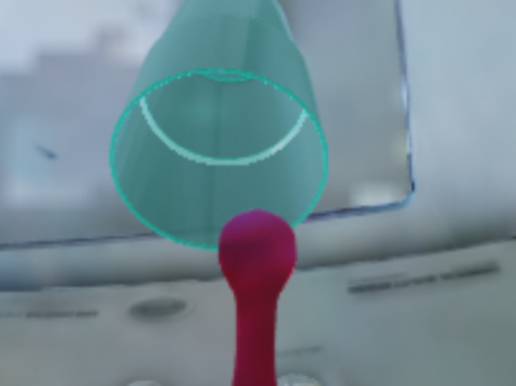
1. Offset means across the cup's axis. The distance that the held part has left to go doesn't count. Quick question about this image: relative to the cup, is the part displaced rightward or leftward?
It's displaced rightward.
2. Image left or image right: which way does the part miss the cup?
Image right
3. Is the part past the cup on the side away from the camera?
No
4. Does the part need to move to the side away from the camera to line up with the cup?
Yes
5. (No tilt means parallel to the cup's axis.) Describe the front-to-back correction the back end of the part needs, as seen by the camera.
Leaning away from the camera
